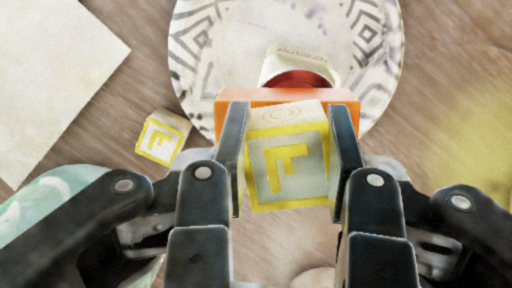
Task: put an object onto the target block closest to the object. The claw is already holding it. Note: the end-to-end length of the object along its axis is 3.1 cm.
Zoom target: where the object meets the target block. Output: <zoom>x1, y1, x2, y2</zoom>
<zoom>130, 18, 400, 288</zoom>
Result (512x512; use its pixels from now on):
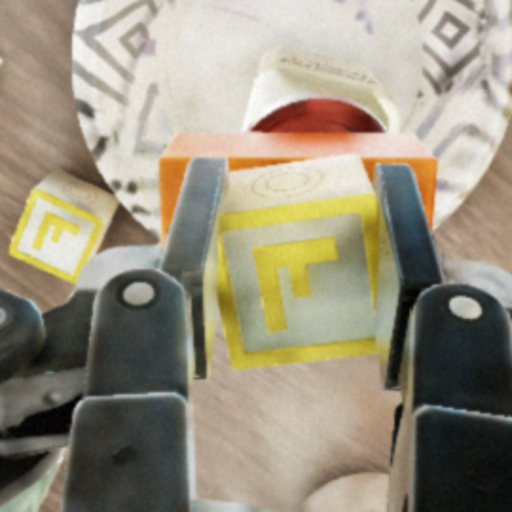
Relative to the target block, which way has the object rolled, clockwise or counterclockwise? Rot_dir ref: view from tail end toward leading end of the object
Counterclockwise
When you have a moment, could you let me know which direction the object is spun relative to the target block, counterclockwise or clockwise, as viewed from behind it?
Counterclockwise
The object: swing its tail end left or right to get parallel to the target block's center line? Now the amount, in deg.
0.8° right
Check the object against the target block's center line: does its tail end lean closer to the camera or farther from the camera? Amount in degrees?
0.4° farther
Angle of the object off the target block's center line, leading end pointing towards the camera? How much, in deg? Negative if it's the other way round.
0.4
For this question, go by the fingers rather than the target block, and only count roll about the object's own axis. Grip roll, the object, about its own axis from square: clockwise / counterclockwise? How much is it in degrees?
10.8° counterclockwise
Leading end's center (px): (297,228)
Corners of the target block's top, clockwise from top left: (156,157), (440,158), (429,285), (162,281)
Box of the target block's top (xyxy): [156, 157, 440, 285]
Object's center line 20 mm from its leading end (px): (298,263)
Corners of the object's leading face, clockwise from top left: (217,172), (359,151), (375,282), (240,299)
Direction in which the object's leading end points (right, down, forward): [0.06, -0.34, 0.94]
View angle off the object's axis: 18.9°
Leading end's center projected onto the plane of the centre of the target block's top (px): (297,222)
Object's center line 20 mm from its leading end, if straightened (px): (300,262)
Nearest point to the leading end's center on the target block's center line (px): (296,229)
